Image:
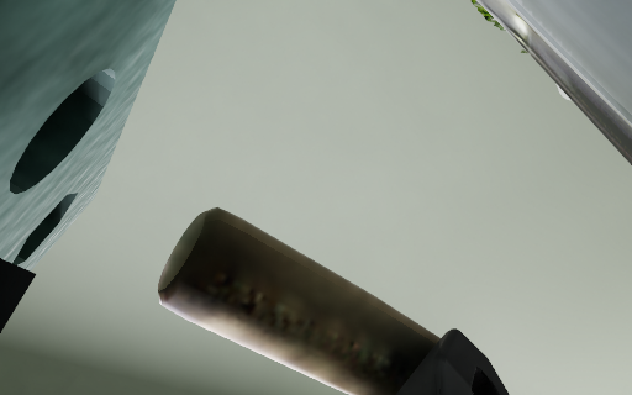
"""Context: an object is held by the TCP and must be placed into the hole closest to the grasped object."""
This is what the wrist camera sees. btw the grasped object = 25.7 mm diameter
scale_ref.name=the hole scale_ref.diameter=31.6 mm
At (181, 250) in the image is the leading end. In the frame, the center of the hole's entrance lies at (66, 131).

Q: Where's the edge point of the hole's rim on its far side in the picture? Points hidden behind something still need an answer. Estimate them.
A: (78, 142)
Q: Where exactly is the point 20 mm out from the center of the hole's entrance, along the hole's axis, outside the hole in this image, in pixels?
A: (150, 187)
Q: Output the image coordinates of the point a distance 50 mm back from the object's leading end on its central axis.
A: (349, 338)
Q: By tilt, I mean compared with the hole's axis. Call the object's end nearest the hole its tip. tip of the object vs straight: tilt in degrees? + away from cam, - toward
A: -5.9°
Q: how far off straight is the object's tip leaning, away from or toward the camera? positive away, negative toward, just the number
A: -5.9°
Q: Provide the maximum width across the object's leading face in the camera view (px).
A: 107 px
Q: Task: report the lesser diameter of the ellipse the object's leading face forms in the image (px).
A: 20 px
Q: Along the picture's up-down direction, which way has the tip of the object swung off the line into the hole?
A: Downward
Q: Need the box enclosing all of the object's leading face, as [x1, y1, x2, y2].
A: [153, 205, 210, 298]
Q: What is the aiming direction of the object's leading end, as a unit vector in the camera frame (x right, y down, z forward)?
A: [-0.78, -0.51, -0.36]
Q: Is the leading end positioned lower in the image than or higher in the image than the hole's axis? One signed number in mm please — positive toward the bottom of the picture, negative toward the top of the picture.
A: 7.6
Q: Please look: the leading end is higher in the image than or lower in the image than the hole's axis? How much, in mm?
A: Lower, 7.6 mm
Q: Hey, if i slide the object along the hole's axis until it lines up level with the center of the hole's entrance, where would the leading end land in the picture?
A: (44, 161)
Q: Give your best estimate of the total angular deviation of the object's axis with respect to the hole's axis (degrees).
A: 7.6°
